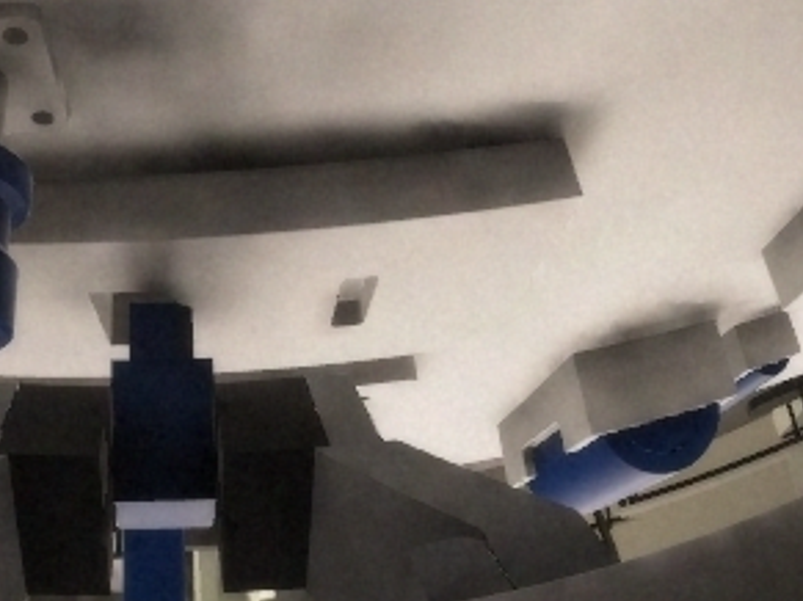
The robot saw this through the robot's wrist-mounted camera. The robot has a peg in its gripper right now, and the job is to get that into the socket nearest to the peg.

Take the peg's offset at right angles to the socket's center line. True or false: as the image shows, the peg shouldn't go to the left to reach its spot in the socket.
False
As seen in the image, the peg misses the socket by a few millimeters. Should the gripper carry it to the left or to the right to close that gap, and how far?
To the left, 2.9 mm
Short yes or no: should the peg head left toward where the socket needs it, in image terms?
Yes
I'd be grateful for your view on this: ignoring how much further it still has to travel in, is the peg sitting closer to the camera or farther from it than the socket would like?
closer
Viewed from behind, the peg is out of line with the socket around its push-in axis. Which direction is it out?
Clockwise
